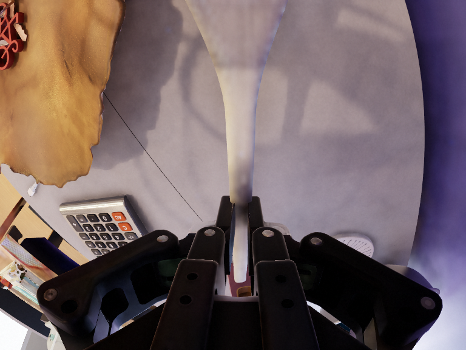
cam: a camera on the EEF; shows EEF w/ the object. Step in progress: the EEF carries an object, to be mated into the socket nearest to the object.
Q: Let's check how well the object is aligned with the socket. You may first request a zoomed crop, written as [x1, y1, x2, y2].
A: [180, 240, 280, 340]
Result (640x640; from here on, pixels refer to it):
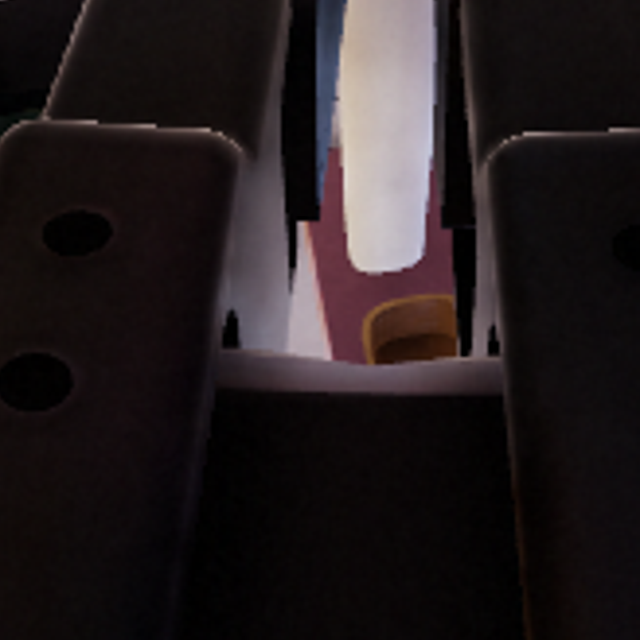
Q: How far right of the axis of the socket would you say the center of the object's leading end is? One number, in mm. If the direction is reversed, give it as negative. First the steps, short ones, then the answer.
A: Leading end at (385, 247), socket at (421, 339)
Gap along the axis ≈ 28.5 mm
Pushed straight in, it lands at (387, 324)
Its miss has a component of 34.0 px left
Scale that way ≈ 6.04 px/mm
Offset = 34.0 / 6.04 = 5.6 mm
Final answer: -5.6
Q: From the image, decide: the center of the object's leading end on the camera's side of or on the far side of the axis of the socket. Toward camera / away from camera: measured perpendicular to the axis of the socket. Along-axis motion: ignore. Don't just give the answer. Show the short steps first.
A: Leading end at (385, 247), socket at (421, 339)
Gap along the axis ≈ 28.5 mm
Pushed straight in, it lands at (387, 324)
Its miss has a component of 15.7 px away from the camera
Scale that way ≈ 5.22 px/mm
Offset = 15.7 / 5.22 = 3.0 mm
Final answer: Far side
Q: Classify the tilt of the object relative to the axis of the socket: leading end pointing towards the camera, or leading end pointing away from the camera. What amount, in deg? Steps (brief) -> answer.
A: Leading end at (385, 247)
50 mm back along its center line: (384, 103)
If it were straight, that would be at (380, 63)
The difference has a component of 38.6 px towards the camera
At about 6.47 px/mm, that's 38.6 / 6.47 = 6.0 mm
Its back end leans asin(6.0 / 50) = 7° that way, so its leading end points away from the camera
Final answer: Away, 7°
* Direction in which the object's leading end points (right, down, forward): [0.03, 0.73, 0.69]
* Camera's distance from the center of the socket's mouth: 25.9 cm
